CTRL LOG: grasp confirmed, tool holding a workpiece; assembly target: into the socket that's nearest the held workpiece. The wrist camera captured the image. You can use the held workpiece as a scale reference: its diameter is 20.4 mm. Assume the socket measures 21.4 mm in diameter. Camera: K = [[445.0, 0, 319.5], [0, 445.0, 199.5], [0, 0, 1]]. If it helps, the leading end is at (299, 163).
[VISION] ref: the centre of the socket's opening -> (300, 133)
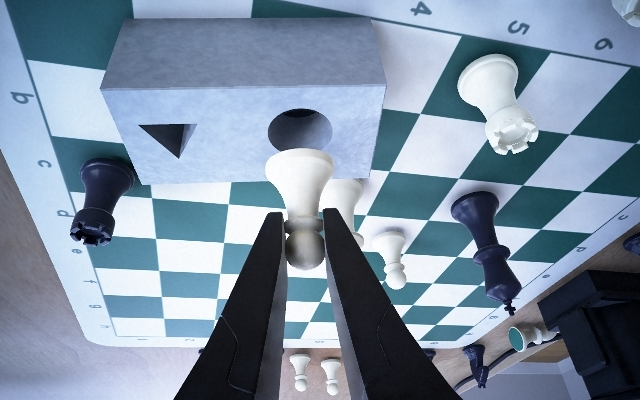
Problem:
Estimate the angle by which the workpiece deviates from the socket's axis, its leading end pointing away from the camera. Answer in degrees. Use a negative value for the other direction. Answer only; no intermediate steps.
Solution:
-13.7
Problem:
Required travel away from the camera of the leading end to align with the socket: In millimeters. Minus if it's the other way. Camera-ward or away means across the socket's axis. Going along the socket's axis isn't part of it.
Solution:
4.2
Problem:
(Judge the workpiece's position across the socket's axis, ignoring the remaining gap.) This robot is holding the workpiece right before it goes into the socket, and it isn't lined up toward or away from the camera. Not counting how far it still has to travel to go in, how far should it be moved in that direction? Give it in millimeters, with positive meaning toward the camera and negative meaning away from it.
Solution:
-4.2 mm
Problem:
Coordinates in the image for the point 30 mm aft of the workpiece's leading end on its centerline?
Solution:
(305, 261)
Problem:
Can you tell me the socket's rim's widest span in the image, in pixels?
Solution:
65 px
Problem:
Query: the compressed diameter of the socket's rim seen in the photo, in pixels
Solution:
47 px
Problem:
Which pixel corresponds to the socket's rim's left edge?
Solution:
(267, 135)
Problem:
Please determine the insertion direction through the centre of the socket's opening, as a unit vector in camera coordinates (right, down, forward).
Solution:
[-0.07, -0.79, 0.60]
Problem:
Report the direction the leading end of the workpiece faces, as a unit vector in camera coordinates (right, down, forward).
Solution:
[-0.07, -0.91, 0.40]
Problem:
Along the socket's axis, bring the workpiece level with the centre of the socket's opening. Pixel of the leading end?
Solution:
(297, 124)
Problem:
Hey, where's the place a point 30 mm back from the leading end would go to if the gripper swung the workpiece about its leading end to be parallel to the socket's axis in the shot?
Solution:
(304, 250)
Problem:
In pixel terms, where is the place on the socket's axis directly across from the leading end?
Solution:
(302, 172)
